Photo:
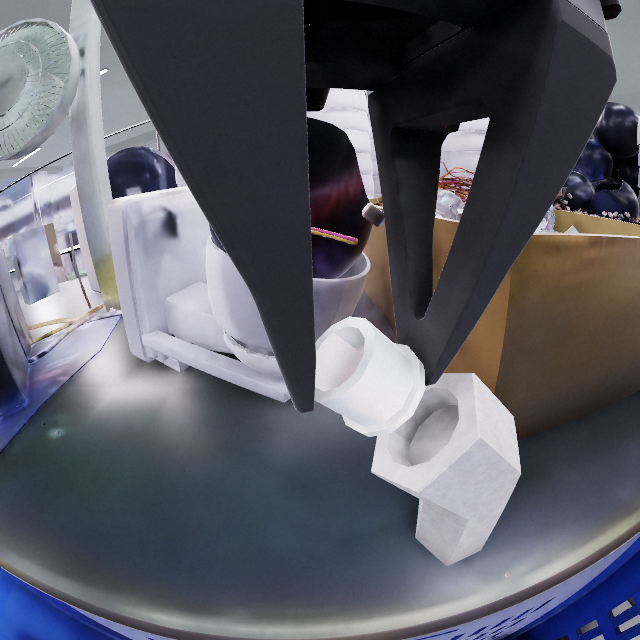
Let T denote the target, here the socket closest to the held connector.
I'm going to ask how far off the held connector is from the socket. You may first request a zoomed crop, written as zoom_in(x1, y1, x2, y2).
zoom_in(310, 290, 550, 530)
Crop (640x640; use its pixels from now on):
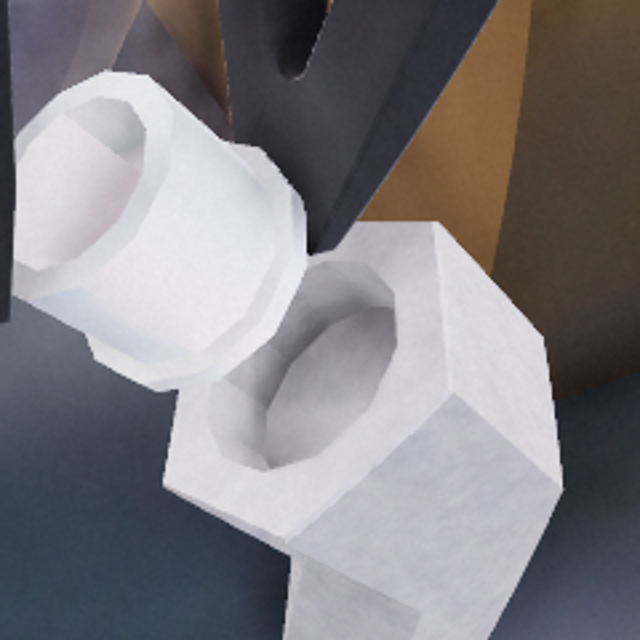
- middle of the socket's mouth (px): (297, 361)
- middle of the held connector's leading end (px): (194, 266)
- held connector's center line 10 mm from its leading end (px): (126, 219)
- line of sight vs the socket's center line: 49°
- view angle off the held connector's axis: 44°
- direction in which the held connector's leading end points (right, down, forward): [0.69, 0.53, 0.50]
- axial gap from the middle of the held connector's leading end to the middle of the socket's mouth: 18 mm
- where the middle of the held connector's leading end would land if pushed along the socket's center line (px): (312, 359)
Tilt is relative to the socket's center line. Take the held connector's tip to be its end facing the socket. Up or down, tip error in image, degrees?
Up 3°
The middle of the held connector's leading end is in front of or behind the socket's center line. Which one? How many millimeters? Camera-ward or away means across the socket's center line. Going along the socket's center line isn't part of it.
2 mm in front
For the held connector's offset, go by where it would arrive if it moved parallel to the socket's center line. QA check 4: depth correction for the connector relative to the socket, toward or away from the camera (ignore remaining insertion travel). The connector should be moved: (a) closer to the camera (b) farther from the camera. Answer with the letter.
b
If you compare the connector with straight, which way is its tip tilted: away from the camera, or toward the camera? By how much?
Away from the camera, 15 degrees
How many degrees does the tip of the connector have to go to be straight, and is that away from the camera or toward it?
15°, toward the camera
